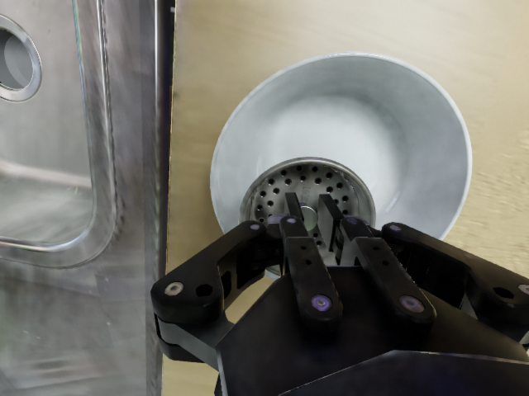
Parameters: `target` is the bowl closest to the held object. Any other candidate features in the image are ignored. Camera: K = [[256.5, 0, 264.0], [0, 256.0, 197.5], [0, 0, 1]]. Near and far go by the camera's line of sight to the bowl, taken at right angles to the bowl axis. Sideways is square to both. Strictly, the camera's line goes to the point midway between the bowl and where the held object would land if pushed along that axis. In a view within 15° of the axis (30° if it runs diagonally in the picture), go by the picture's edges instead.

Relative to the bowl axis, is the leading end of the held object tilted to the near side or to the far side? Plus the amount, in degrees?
1° to the near side
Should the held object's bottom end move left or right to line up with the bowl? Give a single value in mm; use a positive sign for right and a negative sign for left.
24.2
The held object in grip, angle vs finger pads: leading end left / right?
Right
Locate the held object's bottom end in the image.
(302, 209)
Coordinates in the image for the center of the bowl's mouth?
(334, 193)
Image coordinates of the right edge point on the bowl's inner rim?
(468, 151)
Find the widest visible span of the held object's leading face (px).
97
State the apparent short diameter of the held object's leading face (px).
88
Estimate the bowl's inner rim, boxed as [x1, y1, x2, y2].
[215, 56, 468, 290]
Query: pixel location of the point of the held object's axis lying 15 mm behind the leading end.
(304, 219)
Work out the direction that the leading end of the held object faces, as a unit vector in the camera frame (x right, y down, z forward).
[0.04, -0.37, 0.93]
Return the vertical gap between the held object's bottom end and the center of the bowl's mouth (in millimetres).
13.3
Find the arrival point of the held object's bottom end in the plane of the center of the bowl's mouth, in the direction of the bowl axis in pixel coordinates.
(301, 201)
